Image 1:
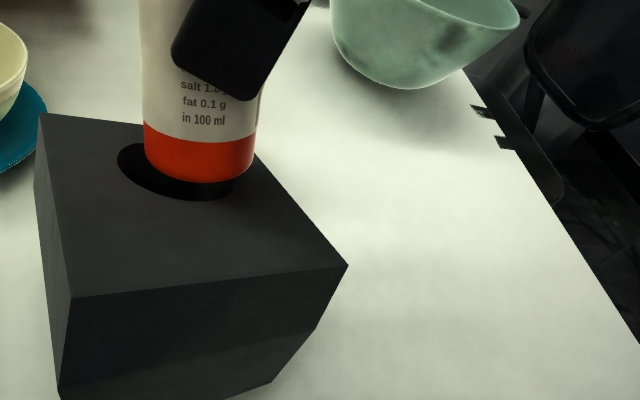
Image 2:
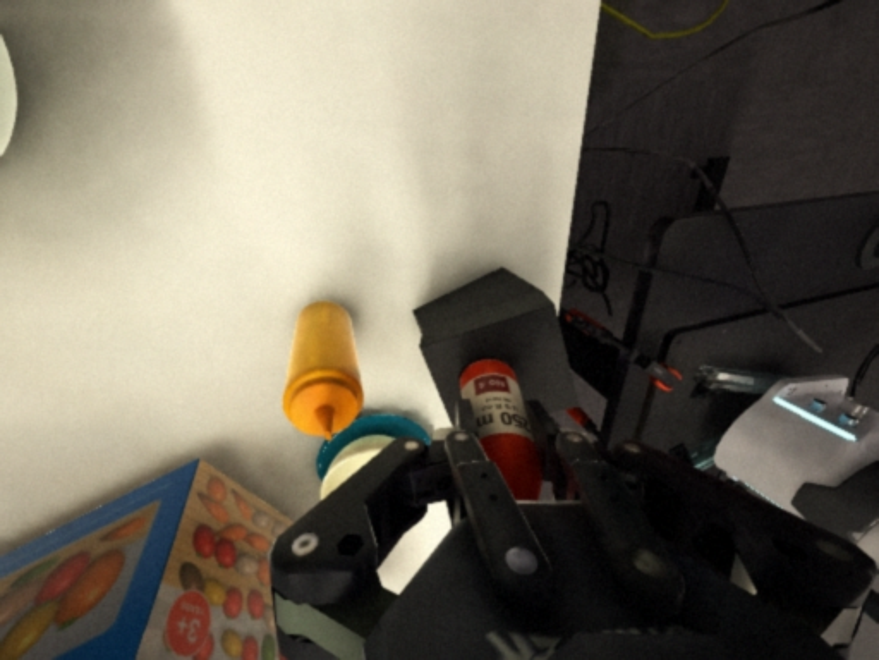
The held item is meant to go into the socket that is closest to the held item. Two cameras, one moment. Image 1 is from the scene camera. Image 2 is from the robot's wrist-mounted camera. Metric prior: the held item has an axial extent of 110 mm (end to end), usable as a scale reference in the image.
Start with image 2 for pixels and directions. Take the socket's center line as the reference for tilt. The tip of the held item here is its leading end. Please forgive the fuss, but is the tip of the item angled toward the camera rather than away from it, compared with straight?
Yes
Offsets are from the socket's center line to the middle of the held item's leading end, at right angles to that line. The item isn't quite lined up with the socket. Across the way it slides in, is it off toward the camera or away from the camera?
toward
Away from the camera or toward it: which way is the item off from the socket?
toward
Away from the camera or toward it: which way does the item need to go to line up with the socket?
away
